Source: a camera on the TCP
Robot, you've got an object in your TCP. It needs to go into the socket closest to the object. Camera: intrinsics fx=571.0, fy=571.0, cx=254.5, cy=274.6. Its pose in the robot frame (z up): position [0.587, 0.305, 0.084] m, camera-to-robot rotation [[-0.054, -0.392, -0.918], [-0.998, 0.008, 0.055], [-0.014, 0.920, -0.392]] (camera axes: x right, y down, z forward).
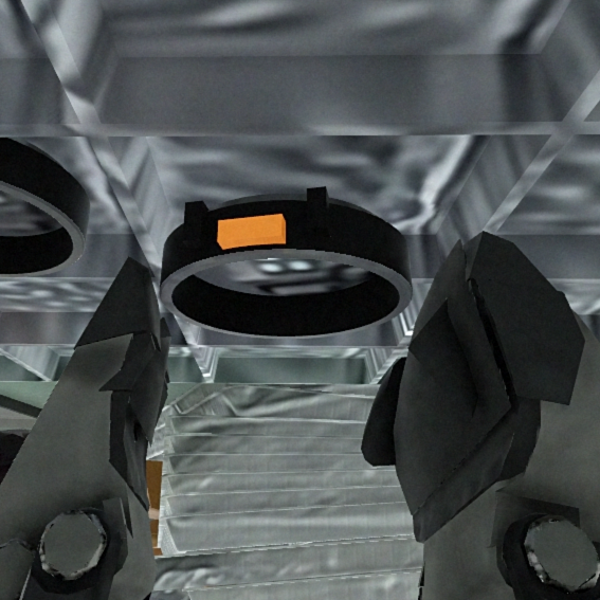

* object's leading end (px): (284, 247)
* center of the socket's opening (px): (314, 222)
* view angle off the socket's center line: 62 degrees
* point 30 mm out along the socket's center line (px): (318, 376)
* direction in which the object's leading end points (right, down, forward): [0.02, -0.92, 0.38]
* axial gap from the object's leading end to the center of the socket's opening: 3.4 mm
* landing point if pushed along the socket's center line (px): (284, 231)
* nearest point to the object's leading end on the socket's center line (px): (314, 238)
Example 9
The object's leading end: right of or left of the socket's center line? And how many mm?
left, 5.8 mm
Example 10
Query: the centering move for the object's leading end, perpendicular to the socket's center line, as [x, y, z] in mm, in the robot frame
[3.5, -5.7, 0.0]
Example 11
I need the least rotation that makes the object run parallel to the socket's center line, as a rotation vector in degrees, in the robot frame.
[0, 0, 0]
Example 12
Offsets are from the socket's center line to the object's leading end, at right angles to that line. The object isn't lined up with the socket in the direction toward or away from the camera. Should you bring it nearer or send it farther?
Nearer
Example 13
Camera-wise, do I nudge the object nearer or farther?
nearer
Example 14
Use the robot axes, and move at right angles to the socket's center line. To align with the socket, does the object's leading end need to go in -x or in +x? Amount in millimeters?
+x, 3.5 mm
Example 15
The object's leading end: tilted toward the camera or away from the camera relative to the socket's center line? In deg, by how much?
0 degrees
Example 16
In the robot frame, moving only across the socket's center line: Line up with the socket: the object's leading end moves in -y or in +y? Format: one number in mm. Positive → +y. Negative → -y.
-5.7
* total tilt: 1 degree
